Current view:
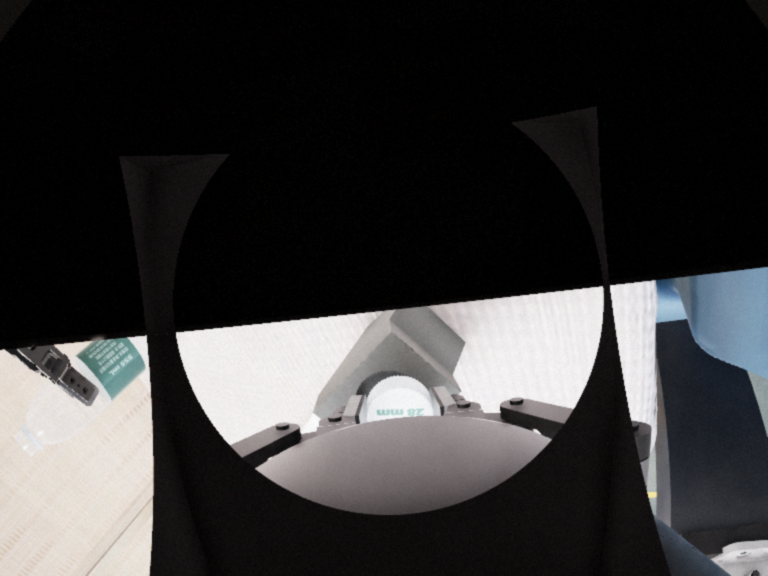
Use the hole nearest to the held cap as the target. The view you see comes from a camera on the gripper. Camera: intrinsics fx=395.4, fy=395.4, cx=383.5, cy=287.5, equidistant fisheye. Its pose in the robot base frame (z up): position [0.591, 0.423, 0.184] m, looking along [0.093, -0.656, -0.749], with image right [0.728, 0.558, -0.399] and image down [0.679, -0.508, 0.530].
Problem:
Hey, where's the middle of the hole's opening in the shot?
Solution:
(387, 400)
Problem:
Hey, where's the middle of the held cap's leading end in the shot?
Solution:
(399, 405)
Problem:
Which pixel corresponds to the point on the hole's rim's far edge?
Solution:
(391, 428)
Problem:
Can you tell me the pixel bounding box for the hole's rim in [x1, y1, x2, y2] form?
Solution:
[355, 370, 419, 428]
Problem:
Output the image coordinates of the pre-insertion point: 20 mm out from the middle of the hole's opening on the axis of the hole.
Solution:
(389, 418)
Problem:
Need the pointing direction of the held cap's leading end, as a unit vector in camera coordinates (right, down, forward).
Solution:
[-0.01, -0.14, 0.99]
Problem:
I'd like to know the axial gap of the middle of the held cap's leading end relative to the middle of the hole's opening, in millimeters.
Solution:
13.4
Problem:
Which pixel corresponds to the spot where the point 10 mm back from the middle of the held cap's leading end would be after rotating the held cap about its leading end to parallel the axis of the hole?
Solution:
(400, 414)
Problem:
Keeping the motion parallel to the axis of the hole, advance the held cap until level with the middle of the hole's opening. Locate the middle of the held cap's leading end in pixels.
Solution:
(397, 394)
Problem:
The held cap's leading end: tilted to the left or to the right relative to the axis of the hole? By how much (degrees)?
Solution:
1° right
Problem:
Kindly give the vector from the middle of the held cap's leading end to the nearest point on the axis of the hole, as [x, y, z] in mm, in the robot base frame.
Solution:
[-1.3, -4.7, 3.5]
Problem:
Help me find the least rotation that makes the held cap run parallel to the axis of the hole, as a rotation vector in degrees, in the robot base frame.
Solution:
[0, 0, 0]
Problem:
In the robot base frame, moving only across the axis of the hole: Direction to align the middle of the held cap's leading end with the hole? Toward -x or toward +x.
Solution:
-x
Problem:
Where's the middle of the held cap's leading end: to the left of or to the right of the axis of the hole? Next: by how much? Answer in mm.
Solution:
5.2 mm right
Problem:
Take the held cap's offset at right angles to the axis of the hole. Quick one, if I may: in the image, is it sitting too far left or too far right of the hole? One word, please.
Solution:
right
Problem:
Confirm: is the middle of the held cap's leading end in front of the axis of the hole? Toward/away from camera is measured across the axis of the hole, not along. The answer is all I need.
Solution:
Yes
